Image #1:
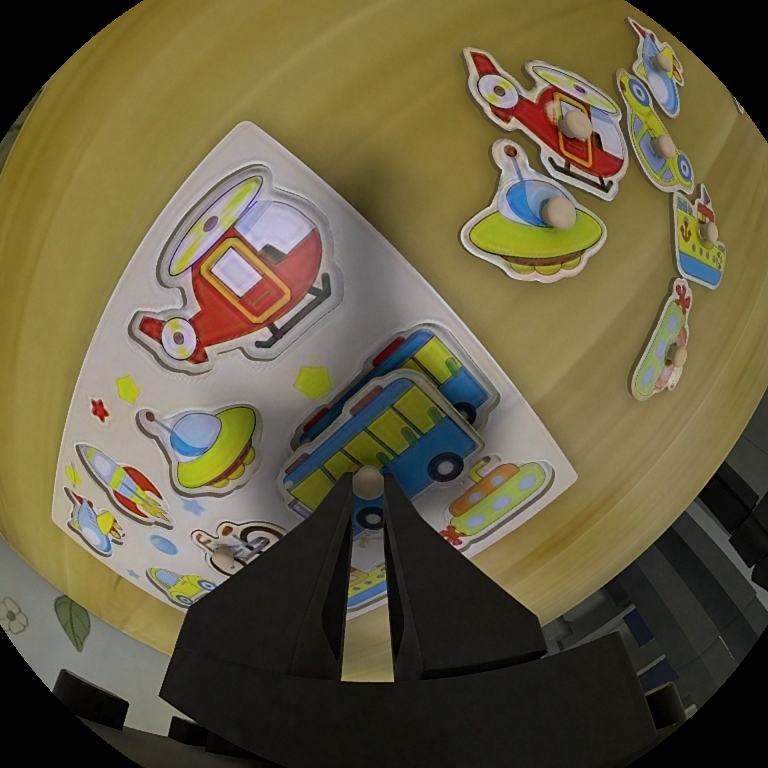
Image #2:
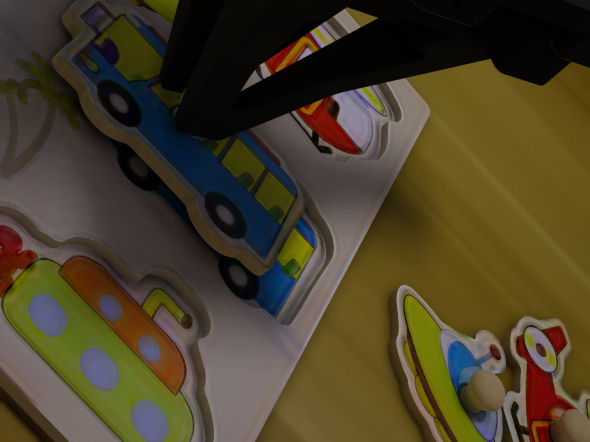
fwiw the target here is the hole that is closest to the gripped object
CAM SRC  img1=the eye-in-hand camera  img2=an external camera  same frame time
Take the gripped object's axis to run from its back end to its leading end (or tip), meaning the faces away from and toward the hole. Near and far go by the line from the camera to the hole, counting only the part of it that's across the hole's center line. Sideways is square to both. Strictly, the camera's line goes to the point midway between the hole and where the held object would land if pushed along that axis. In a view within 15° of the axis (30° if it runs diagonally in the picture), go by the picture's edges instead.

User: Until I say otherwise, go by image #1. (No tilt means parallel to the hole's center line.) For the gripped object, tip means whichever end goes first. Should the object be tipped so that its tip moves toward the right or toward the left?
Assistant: Its tip should move toward the left.
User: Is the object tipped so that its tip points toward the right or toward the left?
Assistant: Its tip points toward the right.
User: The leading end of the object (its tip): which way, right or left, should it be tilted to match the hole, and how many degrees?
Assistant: Left, 5°
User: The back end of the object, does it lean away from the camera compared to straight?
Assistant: No
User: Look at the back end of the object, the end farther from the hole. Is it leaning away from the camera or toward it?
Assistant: Toward it
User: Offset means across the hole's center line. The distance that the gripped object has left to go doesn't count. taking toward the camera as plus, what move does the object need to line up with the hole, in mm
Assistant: +13 mm
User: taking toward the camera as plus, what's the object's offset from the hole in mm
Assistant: -13 mm
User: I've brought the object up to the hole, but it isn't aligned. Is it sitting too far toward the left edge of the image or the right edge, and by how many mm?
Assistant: The left edge, 9 mm
